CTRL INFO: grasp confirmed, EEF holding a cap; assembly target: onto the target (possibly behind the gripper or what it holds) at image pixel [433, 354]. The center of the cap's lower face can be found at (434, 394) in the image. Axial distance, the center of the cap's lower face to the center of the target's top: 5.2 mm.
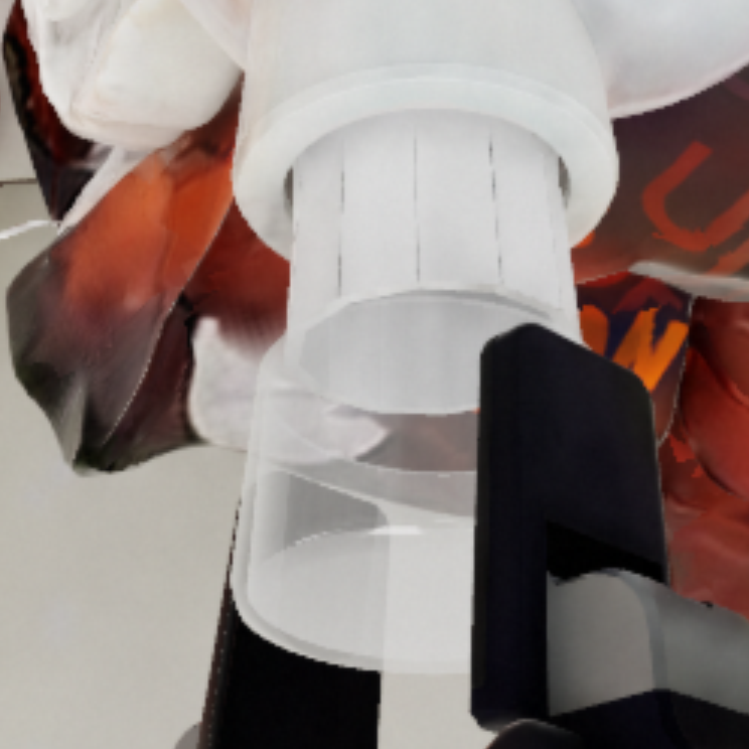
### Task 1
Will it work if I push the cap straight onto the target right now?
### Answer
Not yet. Tilt the cap's tail end 3.7 degrees to the right and 4.9 degrees further from the camera, pivoting on its leading end. Then slide it straight on.
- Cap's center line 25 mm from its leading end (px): (425, 601)
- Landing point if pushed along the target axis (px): (432, 356)
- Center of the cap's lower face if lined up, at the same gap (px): (434, 392)
